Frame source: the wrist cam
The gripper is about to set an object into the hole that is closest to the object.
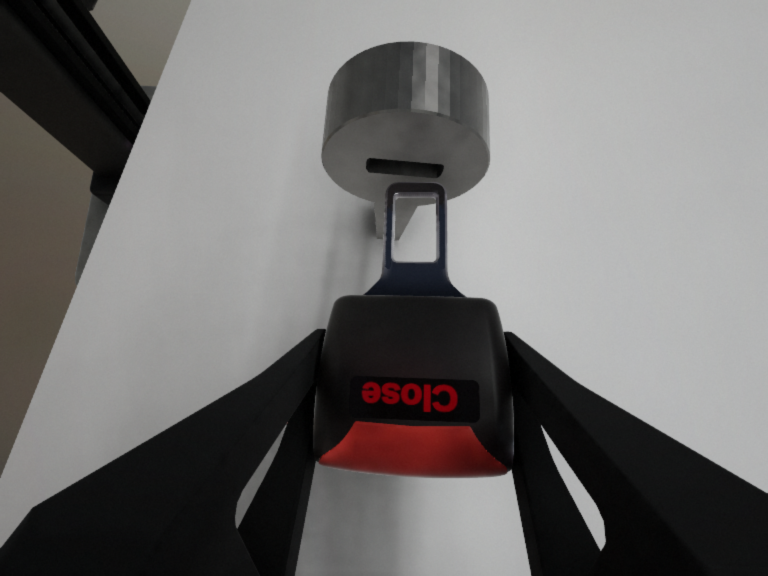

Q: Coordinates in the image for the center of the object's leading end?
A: (416, 183)
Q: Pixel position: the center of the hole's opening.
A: (404, 168)
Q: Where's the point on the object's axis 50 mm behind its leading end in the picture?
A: (413, 333)
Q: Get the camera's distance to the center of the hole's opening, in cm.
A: 13.5 cm
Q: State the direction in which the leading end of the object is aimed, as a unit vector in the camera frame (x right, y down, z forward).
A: [0.04, -0.95, 0.31]
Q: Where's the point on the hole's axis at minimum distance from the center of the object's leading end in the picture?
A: (403, 182)
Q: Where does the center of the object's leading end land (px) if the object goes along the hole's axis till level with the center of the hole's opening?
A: (416, 169)
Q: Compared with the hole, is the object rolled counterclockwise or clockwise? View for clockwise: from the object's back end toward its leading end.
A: Counterclockwise
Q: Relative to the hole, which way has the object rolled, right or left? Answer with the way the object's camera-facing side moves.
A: Left
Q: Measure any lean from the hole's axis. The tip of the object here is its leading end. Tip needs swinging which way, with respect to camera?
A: Toward the camera.
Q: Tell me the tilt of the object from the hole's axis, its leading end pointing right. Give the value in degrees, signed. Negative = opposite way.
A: -1
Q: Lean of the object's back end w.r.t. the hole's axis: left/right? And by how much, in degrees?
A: Right, 1°
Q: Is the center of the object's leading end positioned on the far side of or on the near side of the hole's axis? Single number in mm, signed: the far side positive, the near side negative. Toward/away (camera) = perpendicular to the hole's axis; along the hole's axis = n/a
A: 0.5
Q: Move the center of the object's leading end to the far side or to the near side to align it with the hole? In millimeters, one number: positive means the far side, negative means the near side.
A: -0.5
